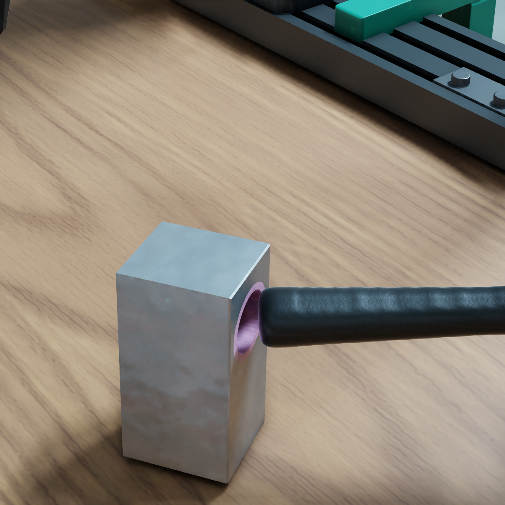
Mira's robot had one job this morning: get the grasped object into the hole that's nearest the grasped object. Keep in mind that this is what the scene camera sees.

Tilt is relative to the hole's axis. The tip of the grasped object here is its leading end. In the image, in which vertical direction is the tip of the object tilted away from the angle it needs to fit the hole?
Down
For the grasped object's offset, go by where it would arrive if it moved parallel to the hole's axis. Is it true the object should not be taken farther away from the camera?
No
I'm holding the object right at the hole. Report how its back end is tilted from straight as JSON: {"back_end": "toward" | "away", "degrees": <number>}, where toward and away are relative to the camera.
{"back_end": "away", "degrees": 16}
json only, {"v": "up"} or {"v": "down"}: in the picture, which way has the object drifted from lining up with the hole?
{"v": "up"}
